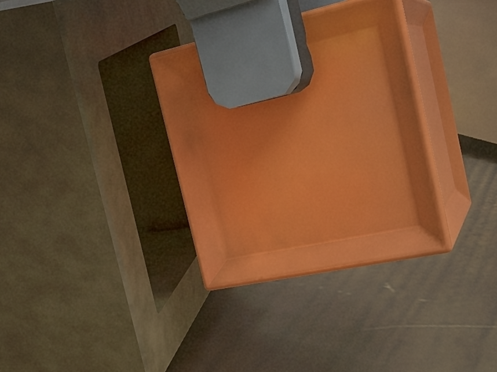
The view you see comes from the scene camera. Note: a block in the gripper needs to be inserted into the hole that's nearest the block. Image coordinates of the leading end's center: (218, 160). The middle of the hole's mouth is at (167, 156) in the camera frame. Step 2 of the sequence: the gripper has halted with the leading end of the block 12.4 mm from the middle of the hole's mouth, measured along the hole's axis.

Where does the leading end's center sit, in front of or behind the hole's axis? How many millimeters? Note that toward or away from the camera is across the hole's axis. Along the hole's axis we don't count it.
Behind, 1.6 mm
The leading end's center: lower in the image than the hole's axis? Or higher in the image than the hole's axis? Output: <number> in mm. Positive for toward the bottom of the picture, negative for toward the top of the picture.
2.4
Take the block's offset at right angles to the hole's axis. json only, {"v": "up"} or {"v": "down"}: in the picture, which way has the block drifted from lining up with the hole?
{"v": "down"}
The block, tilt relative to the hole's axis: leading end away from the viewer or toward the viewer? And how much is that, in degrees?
Away, 6°
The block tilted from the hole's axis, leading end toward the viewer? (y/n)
No
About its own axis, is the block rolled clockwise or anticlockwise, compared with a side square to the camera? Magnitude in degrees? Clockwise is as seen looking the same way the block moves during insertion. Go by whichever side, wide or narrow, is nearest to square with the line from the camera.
Anticlockwise, 3°
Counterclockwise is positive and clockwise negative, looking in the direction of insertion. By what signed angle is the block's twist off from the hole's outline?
-10°
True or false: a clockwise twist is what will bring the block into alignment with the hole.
False
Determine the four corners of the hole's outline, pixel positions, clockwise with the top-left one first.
(97, 62), (175, 23), (217, 223), (157, 315)
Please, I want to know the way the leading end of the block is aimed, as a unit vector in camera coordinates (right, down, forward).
[-0.92, 0.17, 0.36]
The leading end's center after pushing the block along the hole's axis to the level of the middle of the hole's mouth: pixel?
(171, 166)
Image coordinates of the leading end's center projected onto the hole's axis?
(215, 150)
